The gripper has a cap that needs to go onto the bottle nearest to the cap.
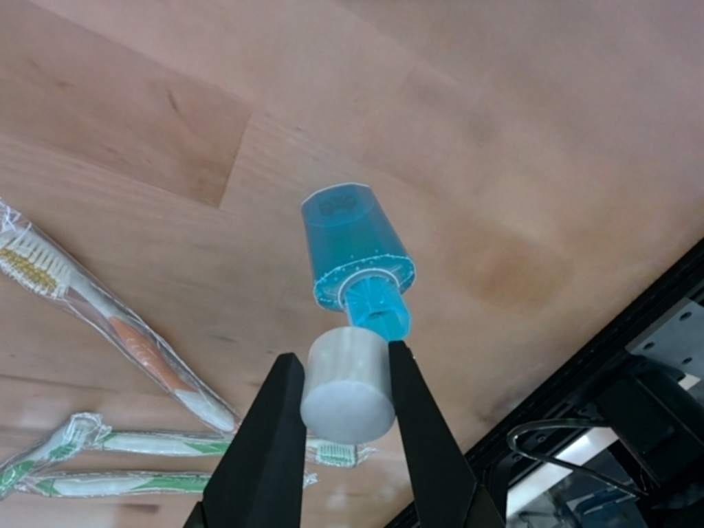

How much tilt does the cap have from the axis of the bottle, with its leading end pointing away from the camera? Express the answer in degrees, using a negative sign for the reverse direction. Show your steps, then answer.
Leading end at (351, 359)
10 mm back along its center line: (349, 388)
If it were straight, that would be at (358, 390)
The difference has a component of 3.4 px closer to the camera
At about 2.46 px/mm, that's 3.4 / 2.46 = 1.4 mm
Its back end leans asin(1.4 / 10) = 8° that way, so its leading end points farther from the camera
=> 8
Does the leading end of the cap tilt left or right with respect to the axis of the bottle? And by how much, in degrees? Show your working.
Leading end at (351, 359)
10 mm back along its center line: (349, 388)
If it were straight, that would be at (358, 390)
The difference has a component of 7.9 px left
At about 4.02 px/mm, that's 7.9 / 4.02 = 2.0 mm
Its back end leans asin(2.0 / 10) = 12° that way, so its leading end points right
=> 12° right
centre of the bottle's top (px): (381, 329)
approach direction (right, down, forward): [-0.18, -0.56, 0.81]
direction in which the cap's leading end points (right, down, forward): [0.04, -0.49, 0.87]
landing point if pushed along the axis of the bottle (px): (346, 339)
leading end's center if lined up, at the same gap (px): (388, 347)
